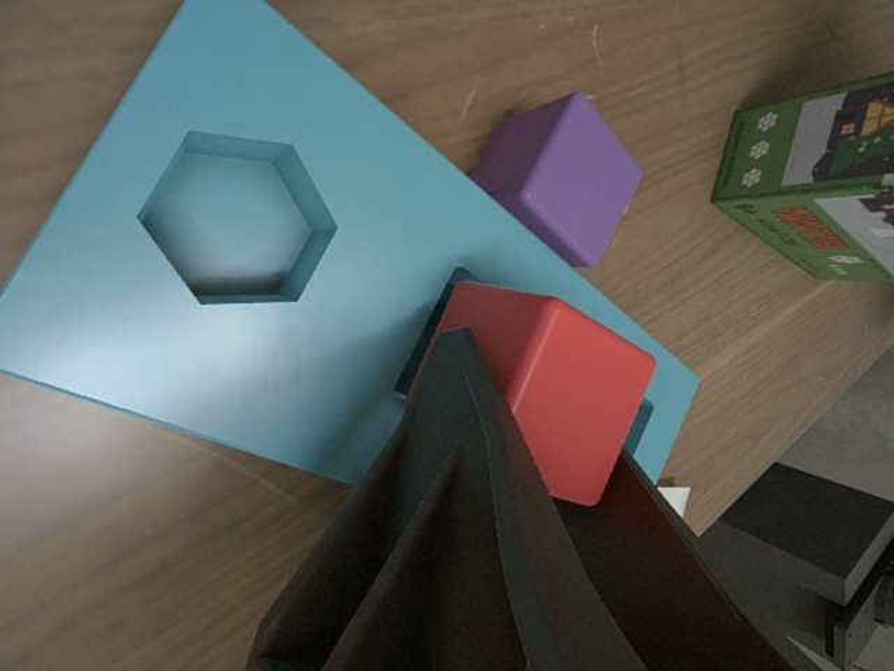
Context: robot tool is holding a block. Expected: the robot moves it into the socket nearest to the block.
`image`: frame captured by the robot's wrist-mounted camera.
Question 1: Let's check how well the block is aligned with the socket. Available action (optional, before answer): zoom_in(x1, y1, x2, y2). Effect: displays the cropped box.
zoom_in(280, 200, 640, 560)
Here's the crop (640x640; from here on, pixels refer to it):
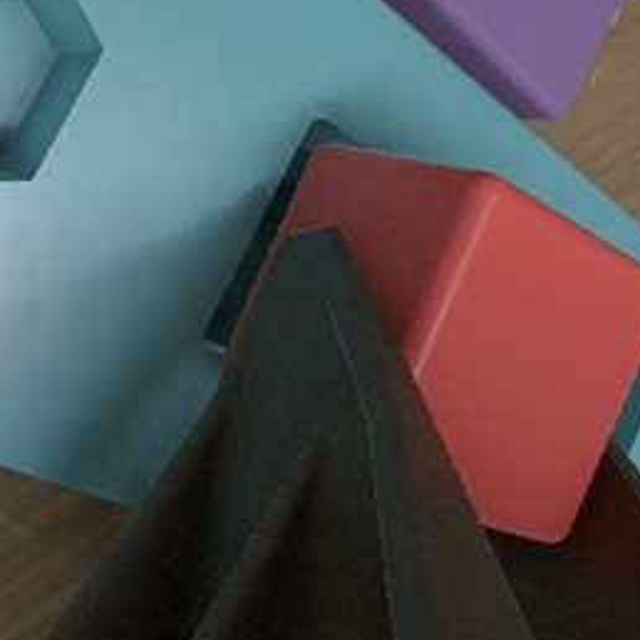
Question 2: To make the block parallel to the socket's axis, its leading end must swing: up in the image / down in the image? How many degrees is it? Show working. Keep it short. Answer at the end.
Leading end at x=357, y=297
30 mm back along its center line: x=475, y=351
If it were straight, that would be at x=480, y=341
The difference has a component of 11.1 px down in the image
At about 7.15 px/mm, that's 11.1 / 7.15 = 1.6 mm
Its tail end leans asin(1.6 / 30) = 3° that way, so its leading end points up in the image
Answer: 3° down
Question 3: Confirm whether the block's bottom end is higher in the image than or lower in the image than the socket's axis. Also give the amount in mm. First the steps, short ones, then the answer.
Leading end at x=357, y=297, socket at x=349, y=279
Gap along the axis ≈ 3.8 mm
Pushed straight in, it lands at x=344, y=292
Its miss has a component of 14.4 px down in the image
Scale that way ≈ 5.73 px/mm
Offset = 14.4 / 5.73 = 2.5 mm
Answer: 2.5 mm lower
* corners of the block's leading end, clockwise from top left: x=314, y=138, x=483, y=231, x=394, y=434, x=209, y=374
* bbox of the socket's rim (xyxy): [198, 111, 474, 427]
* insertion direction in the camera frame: [-0.52, -0.15, 0.84]
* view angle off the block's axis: 37°
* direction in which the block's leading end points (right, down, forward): [-0.49, -0.19, 0.85]
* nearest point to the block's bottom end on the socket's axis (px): x=361, y=283
